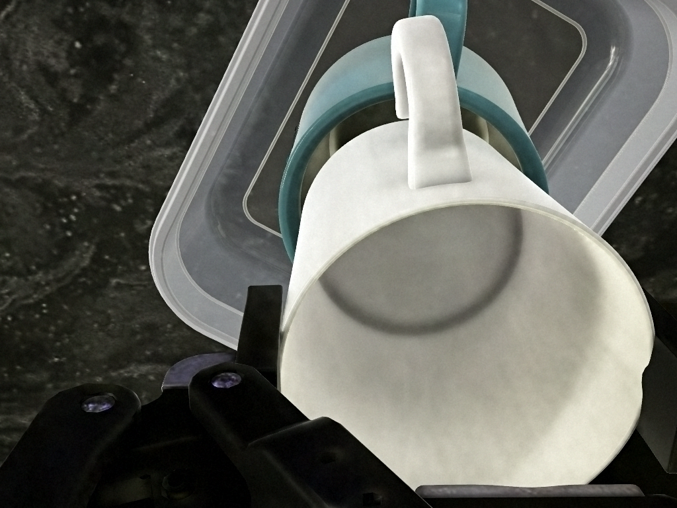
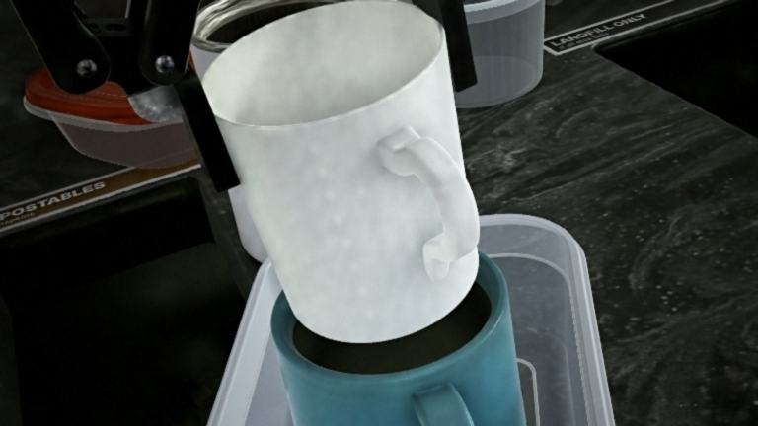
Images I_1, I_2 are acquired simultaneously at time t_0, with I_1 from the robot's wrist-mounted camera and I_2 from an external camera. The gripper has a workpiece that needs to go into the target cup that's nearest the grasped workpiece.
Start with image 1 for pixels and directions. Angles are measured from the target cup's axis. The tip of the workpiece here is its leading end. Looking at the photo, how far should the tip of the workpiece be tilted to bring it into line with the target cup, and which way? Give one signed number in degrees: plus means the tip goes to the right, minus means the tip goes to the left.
6°
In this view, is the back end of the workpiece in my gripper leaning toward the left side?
No
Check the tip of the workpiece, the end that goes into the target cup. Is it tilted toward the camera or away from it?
Away from it
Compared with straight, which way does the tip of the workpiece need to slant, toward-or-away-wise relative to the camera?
Toward the camera
